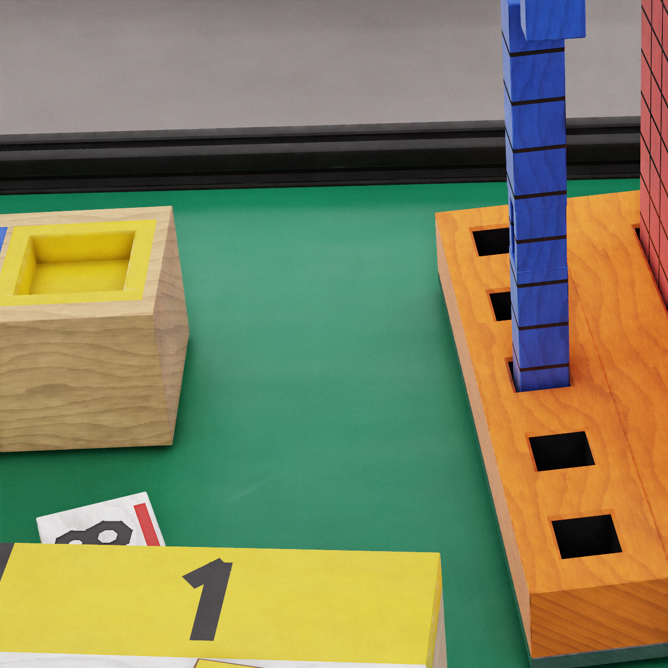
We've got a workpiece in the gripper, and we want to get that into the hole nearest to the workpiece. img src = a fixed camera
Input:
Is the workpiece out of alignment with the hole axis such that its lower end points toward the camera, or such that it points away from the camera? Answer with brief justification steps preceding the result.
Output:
If it were straight, the workpiece would be seen about 63° from end-on
It's seen about 74° from end-on
Its back end leans 74 - 63 = 11° away from the camera, so its lower end points toward the camera
So: toward
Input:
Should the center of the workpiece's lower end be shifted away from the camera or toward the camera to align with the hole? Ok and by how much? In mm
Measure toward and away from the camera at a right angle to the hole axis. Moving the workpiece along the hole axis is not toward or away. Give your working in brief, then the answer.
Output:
Lower end at (553, 31), hole at (561, 448)
Gap along the axis ≈ 122.8 mm
Pushed straight in, it lands at (560, 442)
Its miss has a component of 6.3 px away from the camera
Scale that way ≈ 2.27 px/mm
Offset = 6.3 / 2.27 = 2.8 mm
So: toward, 2.8 mm
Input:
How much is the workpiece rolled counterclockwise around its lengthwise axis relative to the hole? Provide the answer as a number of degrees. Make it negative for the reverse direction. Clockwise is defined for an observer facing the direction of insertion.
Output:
-4
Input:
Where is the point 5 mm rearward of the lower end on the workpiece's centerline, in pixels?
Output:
(552, 11)
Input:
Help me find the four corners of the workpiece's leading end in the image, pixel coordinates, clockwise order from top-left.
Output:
(520, 25), (578, 21), (586, 38), (526, 42)
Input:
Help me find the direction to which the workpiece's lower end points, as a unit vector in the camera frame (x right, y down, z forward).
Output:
[0.07, 0.91, 0.41]
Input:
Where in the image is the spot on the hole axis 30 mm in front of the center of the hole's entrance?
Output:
(559, 357)
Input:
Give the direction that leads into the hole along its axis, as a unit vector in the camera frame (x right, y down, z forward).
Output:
[0.08, 0.82, 0.56]
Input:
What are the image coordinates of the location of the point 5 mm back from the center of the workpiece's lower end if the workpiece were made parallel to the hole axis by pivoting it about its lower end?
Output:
(552, 12)
